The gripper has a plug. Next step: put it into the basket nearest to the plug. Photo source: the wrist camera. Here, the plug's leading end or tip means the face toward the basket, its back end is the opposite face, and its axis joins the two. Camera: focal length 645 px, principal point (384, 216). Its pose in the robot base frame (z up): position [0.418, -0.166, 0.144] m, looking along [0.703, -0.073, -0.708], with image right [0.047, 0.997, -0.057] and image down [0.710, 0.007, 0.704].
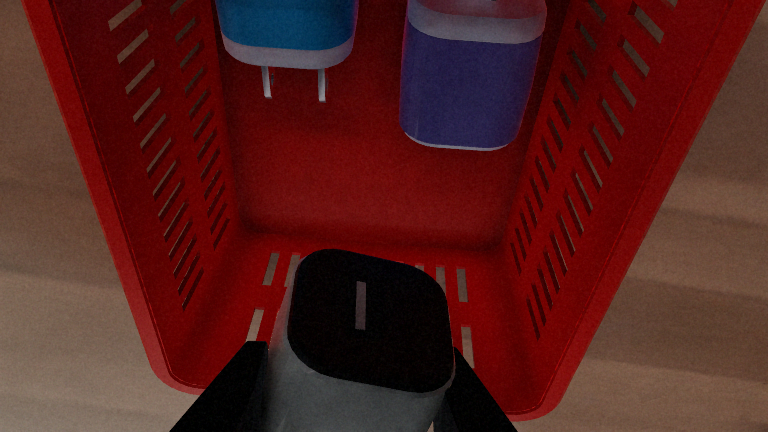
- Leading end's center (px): (352, 310)
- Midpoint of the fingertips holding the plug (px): (351, 364)
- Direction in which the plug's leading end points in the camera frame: [-0.01, -0.60, 0.80]
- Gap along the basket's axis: 12.1 mm
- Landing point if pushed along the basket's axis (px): (357, 264)
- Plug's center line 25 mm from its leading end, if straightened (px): (338, 428)
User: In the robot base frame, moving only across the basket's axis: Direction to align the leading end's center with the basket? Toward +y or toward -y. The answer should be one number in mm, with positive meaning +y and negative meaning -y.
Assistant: 2.3
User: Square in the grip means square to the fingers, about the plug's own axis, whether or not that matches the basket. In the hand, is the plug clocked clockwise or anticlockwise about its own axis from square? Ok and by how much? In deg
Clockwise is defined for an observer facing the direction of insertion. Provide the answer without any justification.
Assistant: Clockwise, 14°
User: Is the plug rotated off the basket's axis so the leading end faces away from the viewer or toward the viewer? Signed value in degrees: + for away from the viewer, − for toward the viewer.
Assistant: 8
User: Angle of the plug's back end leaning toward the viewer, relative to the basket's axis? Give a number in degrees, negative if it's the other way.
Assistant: 8
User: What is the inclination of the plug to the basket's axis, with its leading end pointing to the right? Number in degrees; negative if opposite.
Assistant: -3
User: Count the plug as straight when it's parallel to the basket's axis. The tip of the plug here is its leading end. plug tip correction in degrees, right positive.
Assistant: 3
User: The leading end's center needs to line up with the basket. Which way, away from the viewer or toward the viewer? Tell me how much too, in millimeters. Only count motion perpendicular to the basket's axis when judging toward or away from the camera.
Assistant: Toward, 9.4 mm
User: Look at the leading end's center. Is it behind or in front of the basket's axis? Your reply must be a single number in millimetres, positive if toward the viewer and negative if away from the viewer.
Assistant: -9.4
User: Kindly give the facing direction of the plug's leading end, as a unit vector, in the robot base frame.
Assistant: [0.13, -0.07, -0.99]
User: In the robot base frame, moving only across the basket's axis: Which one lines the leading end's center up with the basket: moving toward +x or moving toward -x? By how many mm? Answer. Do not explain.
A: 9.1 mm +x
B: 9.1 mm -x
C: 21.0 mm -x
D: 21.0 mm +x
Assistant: B
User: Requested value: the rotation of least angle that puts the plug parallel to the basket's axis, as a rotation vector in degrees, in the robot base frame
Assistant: [4, 7, 0]
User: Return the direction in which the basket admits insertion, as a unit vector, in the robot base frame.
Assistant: [0.00, 0.00, -1.00]
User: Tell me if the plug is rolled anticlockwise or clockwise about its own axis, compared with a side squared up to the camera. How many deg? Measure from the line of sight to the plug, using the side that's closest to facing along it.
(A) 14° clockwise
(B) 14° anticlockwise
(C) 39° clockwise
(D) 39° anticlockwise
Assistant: A
